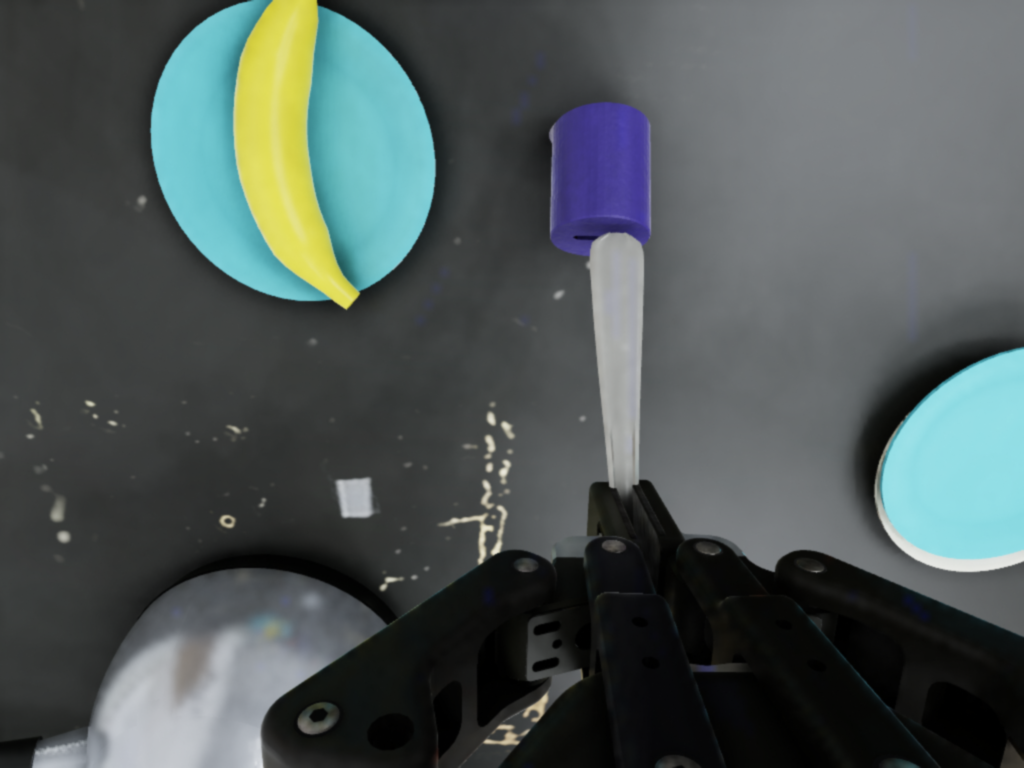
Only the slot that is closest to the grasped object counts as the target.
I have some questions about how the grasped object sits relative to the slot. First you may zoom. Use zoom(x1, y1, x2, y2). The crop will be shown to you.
zoom(470, 190, 740, 460)
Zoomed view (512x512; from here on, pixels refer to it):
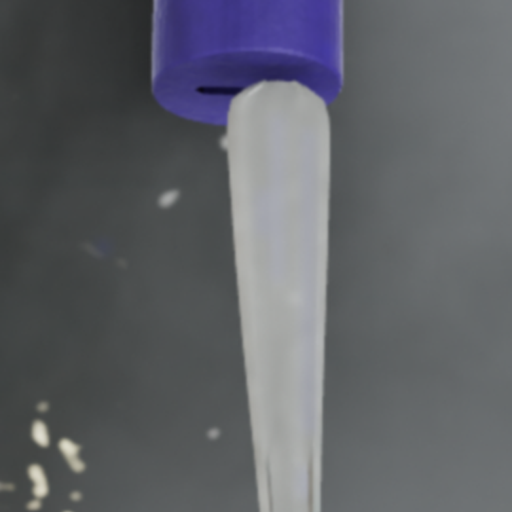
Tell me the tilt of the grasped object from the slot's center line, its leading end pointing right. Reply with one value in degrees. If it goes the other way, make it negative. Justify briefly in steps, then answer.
Leading end at (277, 82)
50 mm back along its center line: (284, 398)
If it were straight, that would be at (275, 399)
The difference has a component of 9.2 px right
At about 6.82 px/mm, that's 9.2 / 6.82 = 1.3 mm
Its tail end leans asin(1.3 / 50) = 1° that way, so its leading end points left
Final answer: -1
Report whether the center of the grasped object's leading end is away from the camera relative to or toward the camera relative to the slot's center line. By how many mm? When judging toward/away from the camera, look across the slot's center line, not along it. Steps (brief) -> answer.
Leading end at (277, 82), slot at (245, 91)
Gap along the axis ≈ 2.9 mm
Pushed straight in, it lands at (277, 65)
Its miss has a component of 25.5 px toward the camera
Scale that way ≈ 2.55 px/mm
Offset = 25.5 / 2.55 = 10.0 mm
Final answer: toward, 10.0 mm
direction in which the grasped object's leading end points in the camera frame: [0.01, -0.98, 0.19]
